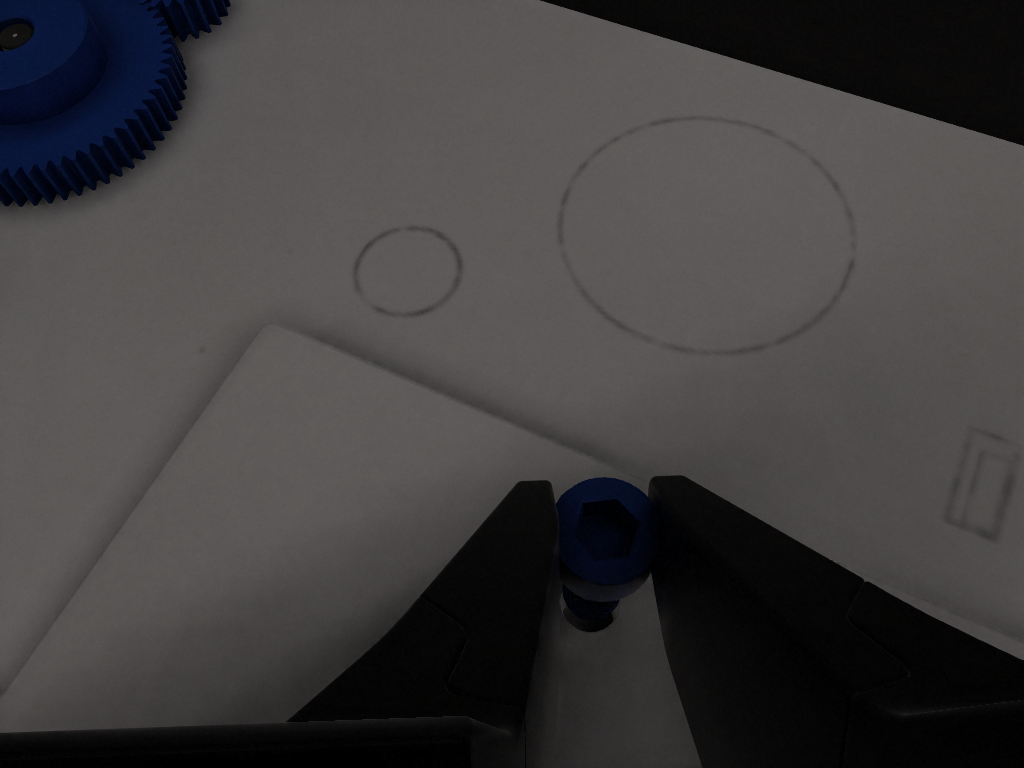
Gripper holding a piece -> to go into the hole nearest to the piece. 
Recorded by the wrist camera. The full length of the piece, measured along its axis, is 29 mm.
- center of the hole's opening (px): x=589, y=602
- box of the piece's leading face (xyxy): [562, 562, 620, 620]
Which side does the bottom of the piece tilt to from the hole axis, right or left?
left
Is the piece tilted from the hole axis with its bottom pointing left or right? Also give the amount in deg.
2 degrees left
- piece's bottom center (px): x=591, y=591
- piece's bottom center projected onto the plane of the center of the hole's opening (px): x=588, y=612
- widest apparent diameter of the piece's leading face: 60 px
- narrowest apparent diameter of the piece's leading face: 57 px
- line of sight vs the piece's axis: 15 degrees
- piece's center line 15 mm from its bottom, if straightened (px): x=594, y=560
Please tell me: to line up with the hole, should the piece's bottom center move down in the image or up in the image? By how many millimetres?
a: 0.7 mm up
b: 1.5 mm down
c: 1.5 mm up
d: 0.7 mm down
c
